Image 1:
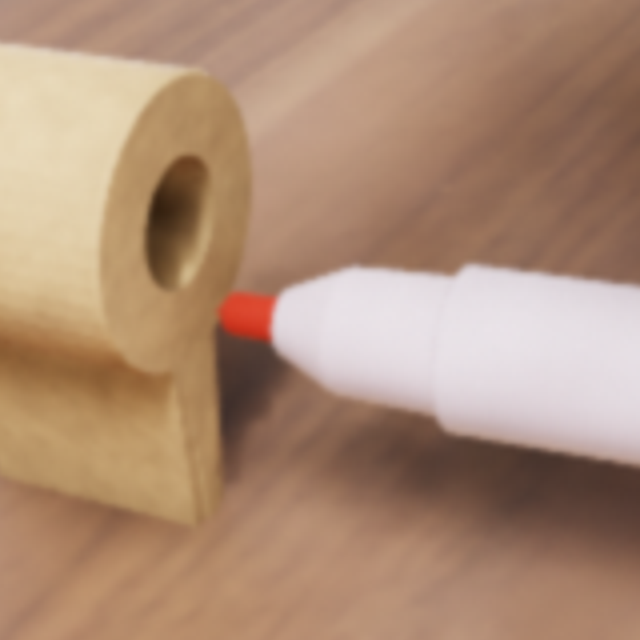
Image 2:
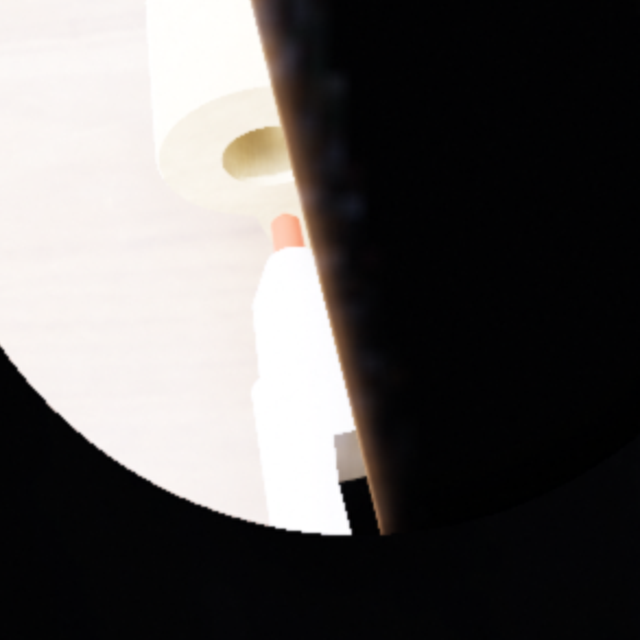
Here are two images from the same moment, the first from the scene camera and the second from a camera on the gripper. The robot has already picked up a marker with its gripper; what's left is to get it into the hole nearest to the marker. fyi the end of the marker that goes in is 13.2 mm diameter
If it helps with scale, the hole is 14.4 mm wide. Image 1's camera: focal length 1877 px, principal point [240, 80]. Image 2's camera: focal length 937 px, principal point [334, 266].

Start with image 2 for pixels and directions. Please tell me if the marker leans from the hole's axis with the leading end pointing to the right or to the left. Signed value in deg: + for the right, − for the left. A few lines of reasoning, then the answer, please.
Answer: Leading end at [283, 211]
30 mm back along its center line: [316, 402]
If it were straight, that would be at [309, 405]
The difference has a component of 7.1 px to the right
At about 7.59 px/mm, that's 7.1 / 7.59 = 0.9 mm
Its back end leans asin(0.9 / 30) = 2° that way, so its leading end points to the left
So: -2
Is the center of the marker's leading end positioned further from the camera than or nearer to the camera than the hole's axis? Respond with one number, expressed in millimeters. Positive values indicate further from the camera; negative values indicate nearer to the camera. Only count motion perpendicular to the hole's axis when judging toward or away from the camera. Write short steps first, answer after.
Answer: Image 2: leading end at [283, 211], hole at [273, 156]
Image 1: leading end at [215, 310], hole at [180, 223]
Let g be the gap along the axis, d the offset away from image 2's camera, and s the offset to the right in image 2
s ≈ 0.4 mm
In image 2 it looks 8.1 mm out along the axis: 0.83 g + 0.56 d = 8.1
In image 1 it looks 8.3 mm across the axis (down is positive): 0.88 d - 0.47 s = 8.3
Solving: g = 3.3 mm, d = 9.6 mm
So: 9.6
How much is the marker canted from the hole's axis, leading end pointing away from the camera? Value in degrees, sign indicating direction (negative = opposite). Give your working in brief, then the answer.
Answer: Leading end at [283, 211]
30 mm back along its center line: [316, 402]
If it were straight, that would be at [309, 405]
The difference has a component of 1.8 px nearer to the camera
At about 2.47 px/mm, that's 1.8 / 2.47 = 0.7 mm
Its back end leans asin(0.7 / 30) = 1° that way, so its leading end points further from the camera
So: 1
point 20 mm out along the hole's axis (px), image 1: [356, 254]
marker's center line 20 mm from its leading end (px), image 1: [393, 337]
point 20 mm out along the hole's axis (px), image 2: [290, 284]
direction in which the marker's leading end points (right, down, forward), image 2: [-0.17, -0.86, 0.47]
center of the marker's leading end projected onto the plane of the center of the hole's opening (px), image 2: [280, 192]
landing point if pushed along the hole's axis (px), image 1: [188, 304]
